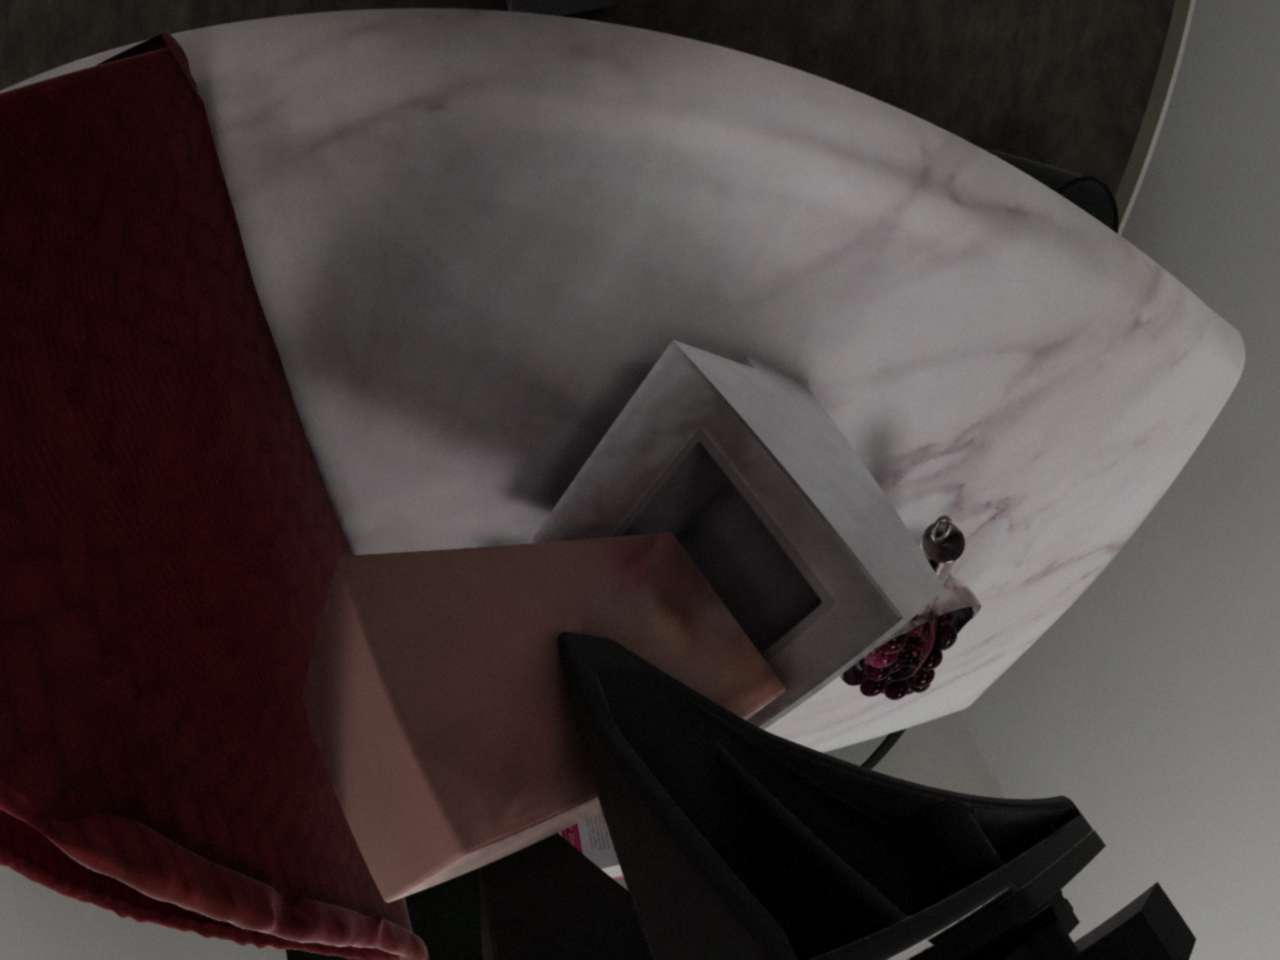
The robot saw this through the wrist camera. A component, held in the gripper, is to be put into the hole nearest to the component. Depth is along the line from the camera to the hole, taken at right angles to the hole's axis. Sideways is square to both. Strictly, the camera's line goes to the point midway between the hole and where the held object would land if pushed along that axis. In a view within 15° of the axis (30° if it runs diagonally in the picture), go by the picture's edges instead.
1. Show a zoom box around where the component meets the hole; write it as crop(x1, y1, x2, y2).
crop(290, 190, 1060, 960)
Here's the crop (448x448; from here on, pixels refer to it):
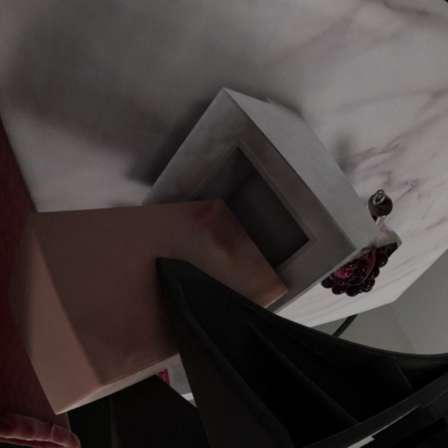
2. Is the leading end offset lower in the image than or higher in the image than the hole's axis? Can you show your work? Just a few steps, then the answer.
Leading end at (219, 275), hole at (232, 230)
Gap along the axis ≈ 1.0 mm
Pushed straight in, it lands at (220, 275)
Its miss has a component of 40.8 px down in the image
Scale that way ≈ 1.92 px/mm
Offset = 40.8 / 1.92 = 21.2 mm
Answer: lower
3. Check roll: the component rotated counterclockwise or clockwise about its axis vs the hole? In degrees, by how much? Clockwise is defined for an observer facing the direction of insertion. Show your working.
Across its leading end, its midline runs from (191, 233) to (249, 320)
Matched to the hole, that would run from (191, 233) to (248, 320)
So it's rolled about 1° counterclockwise
Answer: 1° counterclockwise
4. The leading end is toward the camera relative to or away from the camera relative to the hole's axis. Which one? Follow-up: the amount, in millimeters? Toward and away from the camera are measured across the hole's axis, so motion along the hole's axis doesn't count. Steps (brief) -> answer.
Leading end at (219, 275), hole at (232, 230)
Gap along the axis ≈ 1.0 mm
Pushed straight in, it lands at (220, 275)
Its miss has a component of 22.9 px away from the camera
Scale that way ≈ 1.48 px/mm
Offset = 22.9 / 1.48 = 15.5 mm
Answer: 15.5 mm away
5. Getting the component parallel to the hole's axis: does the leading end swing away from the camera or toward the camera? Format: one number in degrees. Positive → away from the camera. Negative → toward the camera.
-1
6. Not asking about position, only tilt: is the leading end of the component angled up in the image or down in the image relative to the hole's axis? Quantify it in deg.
2° up
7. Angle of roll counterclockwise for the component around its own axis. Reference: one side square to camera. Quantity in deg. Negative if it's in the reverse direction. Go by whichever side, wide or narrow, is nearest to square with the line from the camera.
17
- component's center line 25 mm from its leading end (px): (185, 287)
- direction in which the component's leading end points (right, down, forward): [0.66, 0.01, 0.75]
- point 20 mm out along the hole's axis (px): (205, 235)
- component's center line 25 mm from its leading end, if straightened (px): (184, 286)
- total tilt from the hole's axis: 2°
